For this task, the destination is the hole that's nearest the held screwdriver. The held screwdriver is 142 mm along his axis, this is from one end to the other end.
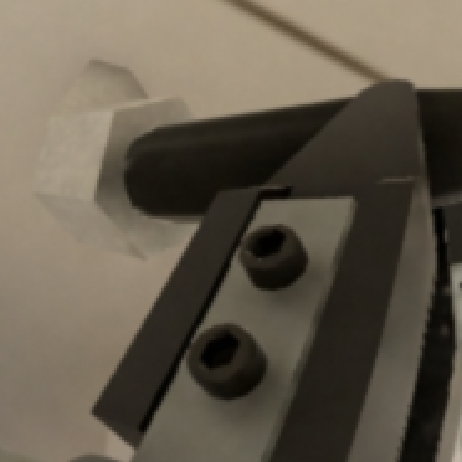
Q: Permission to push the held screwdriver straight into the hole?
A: Not yet. Swing the held screwdriver's rear end 5° toward the bottom of the picture and 14° toward the viewer, pivoting on its leading end. Shift the held screwdriver 9 mm away from the viewer. Then push it straight in.
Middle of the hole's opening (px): (163, 175)
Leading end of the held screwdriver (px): (145, 175)
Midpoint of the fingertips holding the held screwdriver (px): (405, 128)
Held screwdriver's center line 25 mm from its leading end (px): (263, 166)
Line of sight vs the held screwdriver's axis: 51°
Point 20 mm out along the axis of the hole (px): (232, 177)
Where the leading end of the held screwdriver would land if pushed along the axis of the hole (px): (128, 175)
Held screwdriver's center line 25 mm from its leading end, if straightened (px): (242, 179)
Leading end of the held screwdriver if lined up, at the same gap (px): (181, 176)
